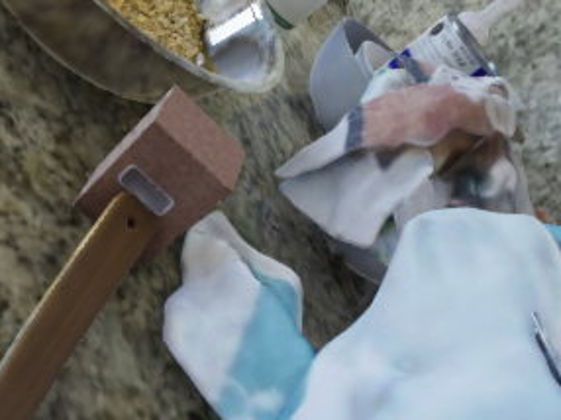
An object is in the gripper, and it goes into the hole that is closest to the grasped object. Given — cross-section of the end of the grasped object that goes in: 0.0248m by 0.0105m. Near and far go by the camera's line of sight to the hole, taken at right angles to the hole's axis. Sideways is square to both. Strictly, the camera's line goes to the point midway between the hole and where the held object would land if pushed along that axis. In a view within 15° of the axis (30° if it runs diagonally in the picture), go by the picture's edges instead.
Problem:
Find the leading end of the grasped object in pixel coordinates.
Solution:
[138, 208]
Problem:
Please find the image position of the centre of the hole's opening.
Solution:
[145, 190]
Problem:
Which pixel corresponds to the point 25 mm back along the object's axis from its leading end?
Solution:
[120, 234]
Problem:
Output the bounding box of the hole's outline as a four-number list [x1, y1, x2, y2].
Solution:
[118, 165, 172, 215]
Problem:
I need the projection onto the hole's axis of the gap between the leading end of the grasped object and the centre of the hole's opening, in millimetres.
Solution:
1.9
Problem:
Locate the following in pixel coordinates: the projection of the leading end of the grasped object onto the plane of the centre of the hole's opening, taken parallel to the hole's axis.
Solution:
[139, 206]
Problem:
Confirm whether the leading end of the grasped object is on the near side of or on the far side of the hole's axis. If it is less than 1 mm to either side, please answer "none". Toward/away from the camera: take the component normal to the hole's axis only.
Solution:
far side
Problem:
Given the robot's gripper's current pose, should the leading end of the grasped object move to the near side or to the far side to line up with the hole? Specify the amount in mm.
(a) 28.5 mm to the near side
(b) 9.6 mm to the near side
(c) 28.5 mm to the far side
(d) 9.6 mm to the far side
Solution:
b
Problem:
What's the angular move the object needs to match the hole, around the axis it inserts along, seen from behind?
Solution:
8 degrees counterclockwise
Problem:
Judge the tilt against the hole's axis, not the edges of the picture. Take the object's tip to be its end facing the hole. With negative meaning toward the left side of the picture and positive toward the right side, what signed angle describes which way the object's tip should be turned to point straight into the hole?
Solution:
-4°
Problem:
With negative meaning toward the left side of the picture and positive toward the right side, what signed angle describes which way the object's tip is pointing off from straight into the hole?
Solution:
+4°
